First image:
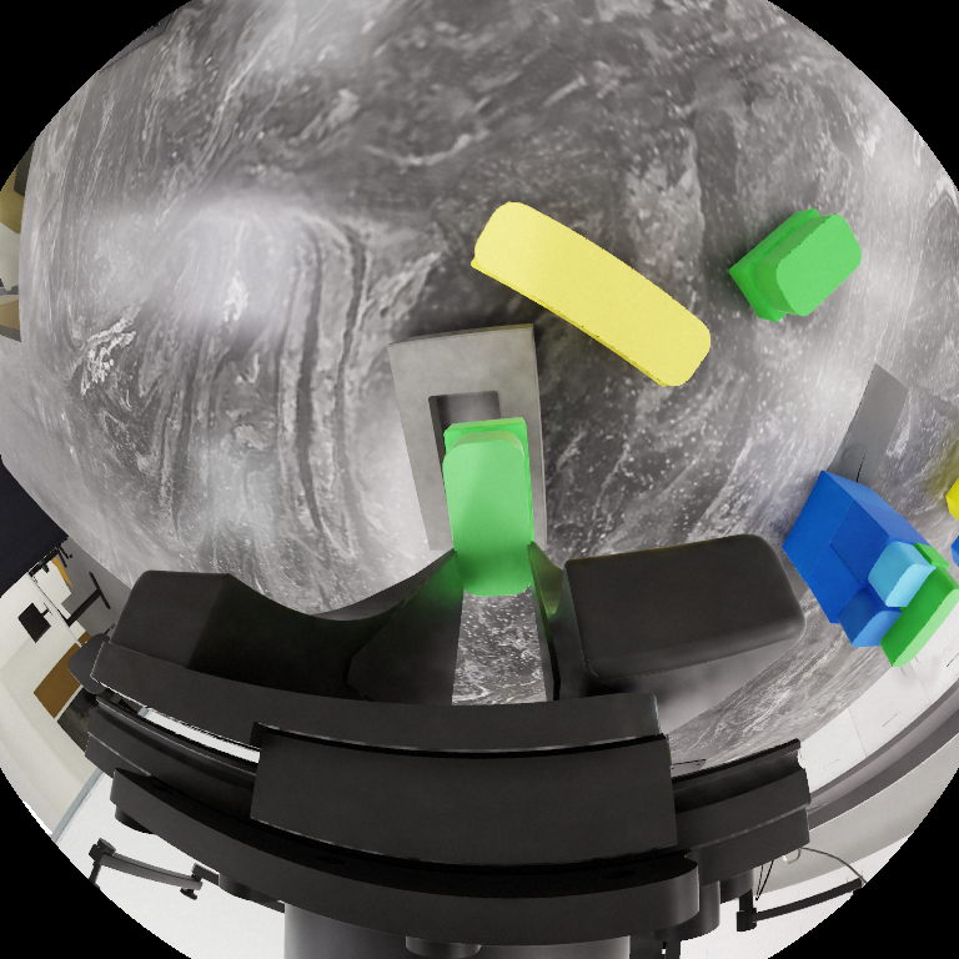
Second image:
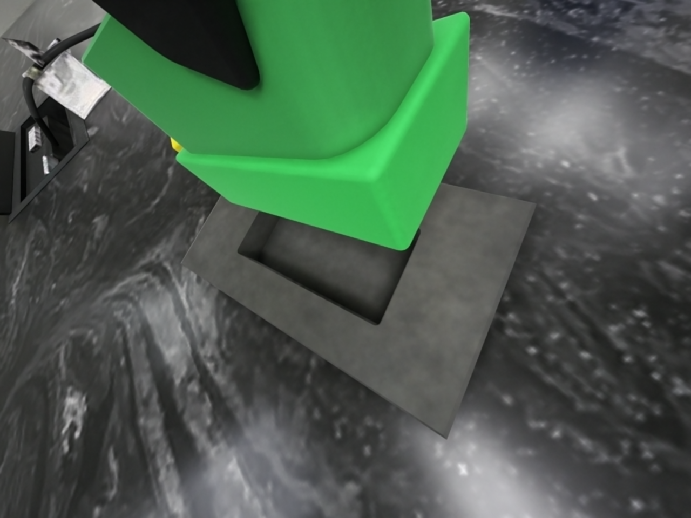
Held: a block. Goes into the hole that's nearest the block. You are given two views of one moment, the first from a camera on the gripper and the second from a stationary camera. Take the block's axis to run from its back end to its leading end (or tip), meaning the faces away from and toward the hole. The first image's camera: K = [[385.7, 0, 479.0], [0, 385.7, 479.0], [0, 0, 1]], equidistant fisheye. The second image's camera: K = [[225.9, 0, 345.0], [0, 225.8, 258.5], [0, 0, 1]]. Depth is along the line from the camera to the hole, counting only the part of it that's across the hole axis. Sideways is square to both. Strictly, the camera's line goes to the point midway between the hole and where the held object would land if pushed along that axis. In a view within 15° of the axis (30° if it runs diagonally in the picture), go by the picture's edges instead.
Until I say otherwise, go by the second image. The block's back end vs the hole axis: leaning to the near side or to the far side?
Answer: far side
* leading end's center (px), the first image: (494, 490)
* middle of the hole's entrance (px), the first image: (471, 457)
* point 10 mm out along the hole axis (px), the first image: (467, 465)
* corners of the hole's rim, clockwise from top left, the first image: (427, 396), (497, 390), (510, 512), (449, 513)
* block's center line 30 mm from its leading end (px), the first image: (491, 516)
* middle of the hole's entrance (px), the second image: (316, 242)
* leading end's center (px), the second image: (321, 172)
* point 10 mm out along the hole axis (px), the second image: (303, 231)
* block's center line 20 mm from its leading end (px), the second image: (271, 98)
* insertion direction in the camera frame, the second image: [0.31, 0.28, 0.91]
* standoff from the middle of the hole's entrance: 23.9 mm
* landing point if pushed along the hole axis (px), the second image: (348, 214)
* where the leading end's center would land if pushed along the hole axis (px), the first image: (500, 467)

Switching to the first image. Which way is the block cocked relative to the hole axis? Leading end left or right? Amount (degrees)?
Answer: left, 1°

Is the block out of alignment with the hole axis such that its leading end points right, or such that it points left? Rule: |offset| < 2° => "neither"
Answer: neither
